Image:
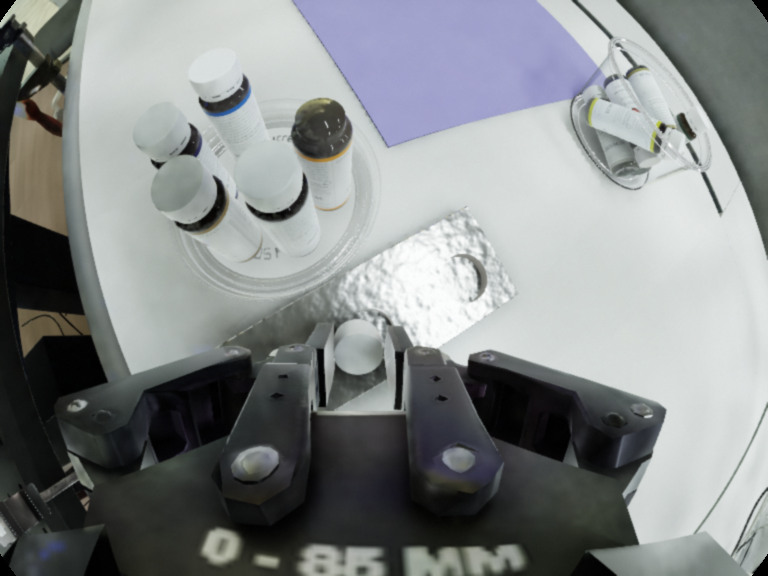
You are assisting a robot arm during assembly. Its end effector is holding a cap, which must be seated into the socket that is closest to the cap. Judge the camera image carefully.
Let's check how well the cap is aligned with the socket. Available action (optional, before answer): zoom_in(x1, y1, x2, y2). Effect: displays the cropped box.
zoom_in(260, 270, 390, 400)
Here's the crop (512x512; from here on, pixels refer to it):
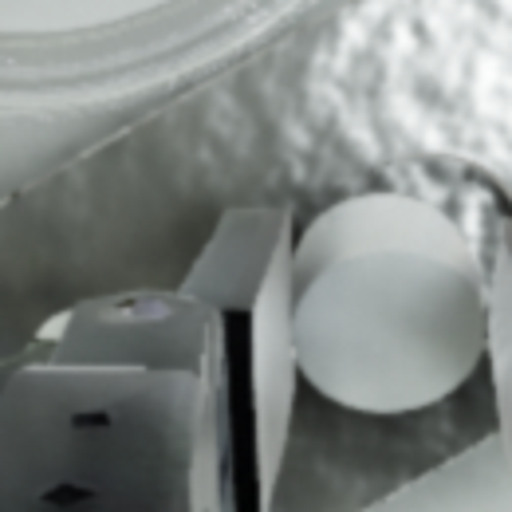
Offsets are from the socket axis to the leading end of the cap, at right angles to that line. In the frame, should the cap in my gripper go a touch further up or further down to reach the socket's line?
up
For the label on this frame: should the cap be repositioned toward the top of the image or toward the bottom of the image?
Top
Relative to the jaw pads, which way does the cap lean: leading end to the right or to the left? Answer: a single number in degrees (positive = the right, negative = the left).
-5
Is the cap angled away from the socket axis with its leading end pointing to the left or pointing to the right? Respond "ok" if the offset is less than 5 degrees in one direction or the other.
ok
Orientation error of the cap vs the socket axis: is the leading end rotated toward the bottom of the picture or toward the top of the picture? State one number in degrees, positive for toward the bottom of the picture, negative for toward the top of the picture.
-28
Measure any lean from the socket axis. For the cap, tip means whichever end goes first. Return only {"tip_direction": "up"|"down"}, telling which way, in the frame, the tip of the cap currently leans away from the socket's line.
{"tip_direction": "up"}
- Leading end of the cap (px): (380, 272)
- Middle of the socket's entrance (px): (432, 258)
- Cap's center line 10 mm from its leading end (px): (387, 317)
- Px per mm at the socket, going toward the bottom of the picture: 8.2
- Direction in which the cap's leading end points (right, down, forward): [-0.14, -0.36, 0.92]
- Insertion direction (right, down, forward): [-0.11, 0.12, 0.99]
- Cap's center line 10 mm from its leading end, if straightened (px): (383, 275)
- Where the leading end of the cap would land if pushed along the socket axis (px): (379, 270)
